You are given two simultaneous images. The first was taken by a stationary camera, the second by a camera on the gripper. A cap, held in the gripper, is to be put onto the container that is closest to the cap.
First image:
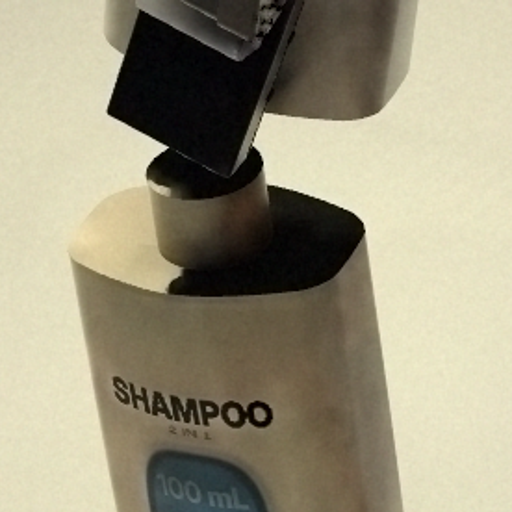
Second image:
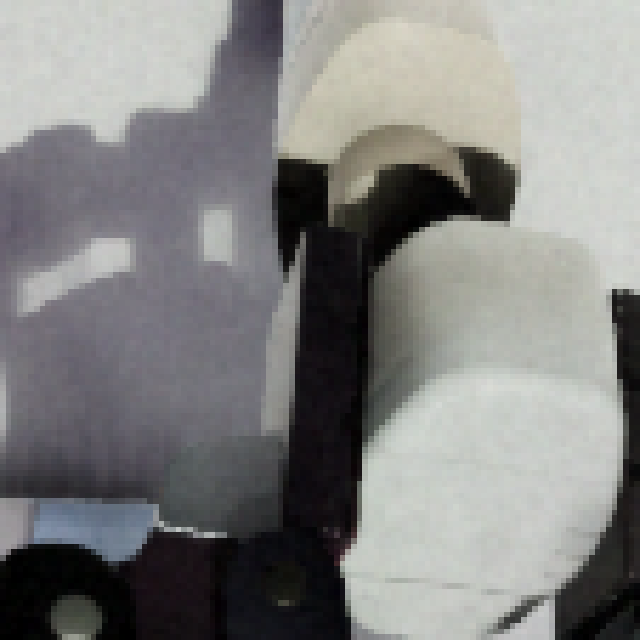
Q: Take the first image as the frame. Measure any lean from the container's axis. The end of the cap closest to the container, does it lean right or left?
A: It leans left.
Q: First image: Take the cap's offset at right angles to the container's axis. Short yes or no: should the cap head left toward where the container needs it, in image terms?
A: Yes
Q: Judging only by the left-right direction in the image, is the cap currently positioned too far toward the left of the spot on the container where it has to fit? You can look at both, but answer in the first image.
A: No
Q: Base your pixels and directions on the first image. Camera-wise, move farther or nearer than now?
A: Nearer
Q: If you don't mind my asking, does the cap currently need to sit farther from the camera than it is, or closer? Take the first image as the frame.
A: closer
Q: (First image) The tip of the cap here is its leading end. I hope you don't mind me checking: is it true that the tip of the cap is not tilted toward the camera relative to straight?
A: Yes
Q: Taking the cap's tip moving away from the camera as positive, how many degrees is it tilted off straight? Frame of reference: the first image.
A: 7°
